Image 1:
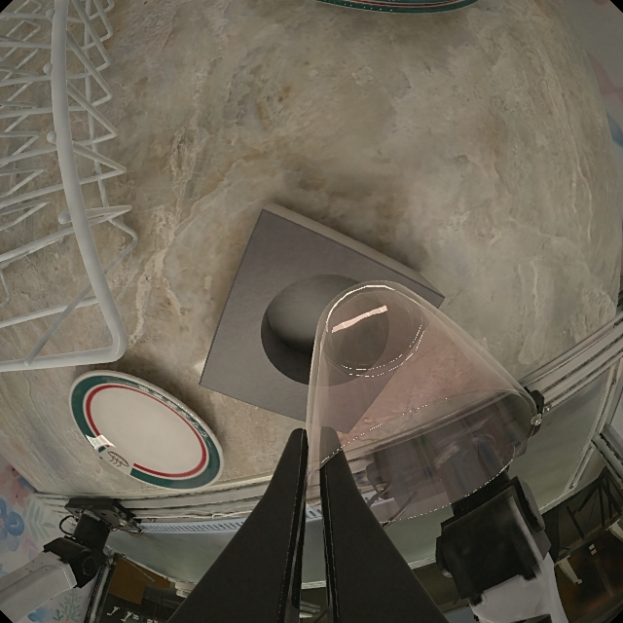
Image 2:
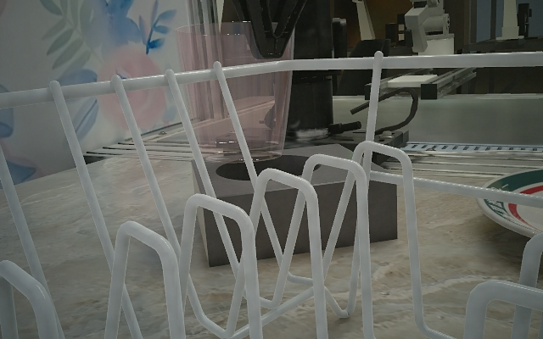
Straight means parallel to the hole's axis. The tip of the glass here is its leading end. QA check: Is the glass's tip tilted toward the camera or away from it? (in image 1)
The tip is tilted 5.0° toward the camera.
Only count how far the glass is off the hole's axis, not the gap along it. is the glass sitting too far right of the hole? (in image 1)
yes
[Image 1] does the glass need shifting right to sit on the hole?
no
